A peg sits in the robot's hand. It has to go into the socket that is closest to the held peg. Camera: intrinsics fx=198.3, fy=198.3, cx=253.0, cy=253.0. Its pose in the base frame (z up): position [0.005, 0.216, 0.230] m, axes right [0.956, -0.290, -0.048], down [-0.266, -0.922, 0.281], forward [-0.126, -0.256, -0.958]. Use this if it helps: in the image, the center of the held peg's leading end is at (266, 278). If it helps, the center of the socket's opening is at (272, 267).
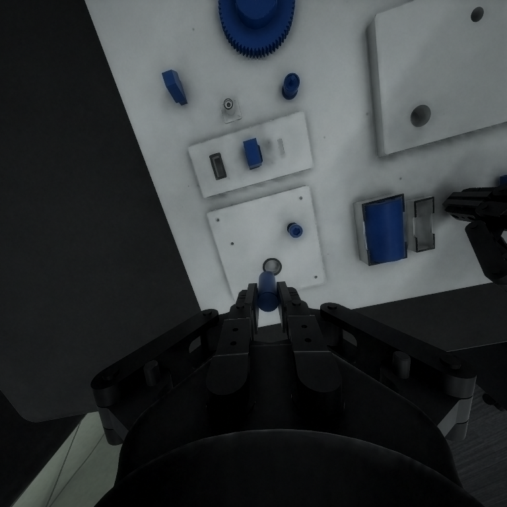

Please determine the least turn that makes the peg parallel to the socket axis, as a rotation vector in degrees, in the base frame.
[4, -1, 0]
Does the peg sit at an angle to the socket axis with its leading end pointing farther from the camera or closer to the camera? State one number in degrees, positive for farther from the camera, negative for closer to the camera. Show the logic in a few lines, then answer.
Leading end at (266, 278)
30 mm back along its center line: (267, 291)
If it were straight, that would be at (267, 293)
The difference has a component of 2.3 px closer to the camera
At about 1.09 px/mm, that's 2.3 / 1.09 = 2.1 mm
Its tail end leans asin(2.1 / 30) = 4° that way, so its leading end points farther from the camera
Final answer: 4
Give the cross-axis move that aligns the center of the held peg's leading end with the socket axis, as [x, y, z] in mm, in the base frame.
[6.4, -2.0, 0.0]
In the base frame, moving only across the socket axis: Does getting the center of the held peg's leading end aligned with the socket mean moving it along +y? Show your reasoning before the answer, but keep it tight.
Move right ≈ 6.6 mm, along [0.98, -0.19, 0.00]
Move farther from the camera ≈ 0.8 mm, along [-0.19, -0.98, 0.00]
y: 6.6 × -0.19 + 0.8 × -0.98 = -2.0 mm
Final answer: No
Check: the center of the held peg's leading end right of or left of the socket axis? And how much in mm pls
Left, 6.6 mm
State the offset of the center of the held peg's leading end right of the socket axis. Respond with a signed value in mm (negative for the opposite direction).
-6.6
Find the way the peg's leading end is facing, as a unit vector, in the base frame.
[-0.02, -0.07, -1.00]
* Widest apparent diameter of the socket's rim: 15 px
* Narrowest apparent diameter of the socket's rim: 14 px
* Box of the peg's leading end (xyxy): [258, 271, 275, 286]
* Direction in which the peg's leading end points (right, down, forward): [0.05, -0.21, 0.98]
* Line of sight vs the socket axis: 20°
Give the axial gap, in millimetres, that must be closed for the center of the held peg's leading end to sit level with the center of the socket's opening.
Hard to tell from this far: roughly 29 to 52 mm. A closer look would help.
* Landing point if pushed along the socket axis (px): (266, 267)
